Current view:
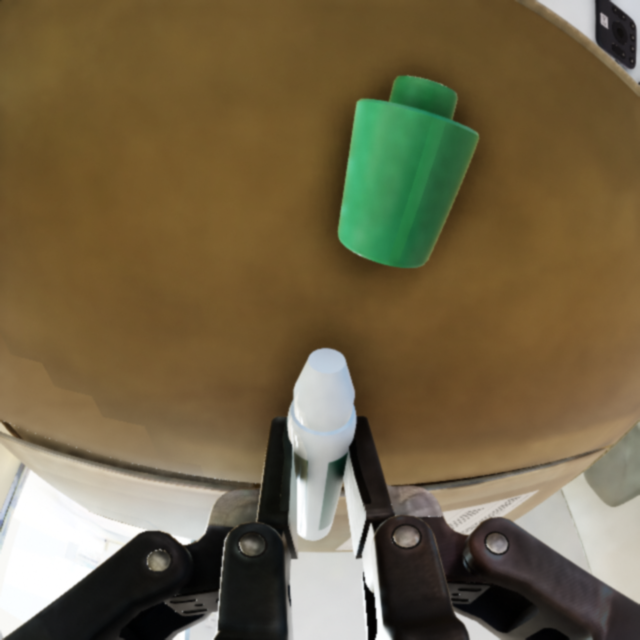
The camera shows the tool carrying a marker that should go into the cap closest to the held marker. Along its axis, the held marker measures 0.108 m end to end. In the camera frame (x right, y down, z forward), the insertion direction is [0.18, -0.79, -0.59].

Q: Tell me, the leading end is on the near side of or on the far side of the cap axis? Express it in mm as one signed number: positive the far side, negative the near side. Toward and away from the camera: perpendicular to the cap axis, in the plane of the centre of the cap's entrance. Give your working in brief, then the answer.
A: Leading end at (326, 360), cap at (383, 245)
Gap along the axis ≈ 27.1 mm
Pushed straight in, it lands at (358, 243)
Its miss has a component of 4.7 px to the near side
Scale that way ≈ 2.05 px/mm
Offset = 4.7 / 2.05 = 2.3 mm
Final answer: -2.3

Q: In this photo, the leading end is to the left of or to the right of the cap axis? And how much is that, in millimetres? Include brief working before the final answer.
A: Leading end at (326, 360), cap at (383, 245)
Gap along the axis ≈ 27.1 mm
Pushed straight in, it lands at (358, 243)
Its miss has a component of 24.2 px left
Scale that way ≈ 5.92 px/mm
Offset = 24.2 / 5.92 = 4.1 mm
Final answer: 4.1 mm left
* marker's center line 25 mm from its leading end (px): (321, 428)
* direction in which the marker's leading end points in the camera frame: [0.05, -0.82, -0.57]
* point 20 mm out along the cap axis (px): (355, 334)
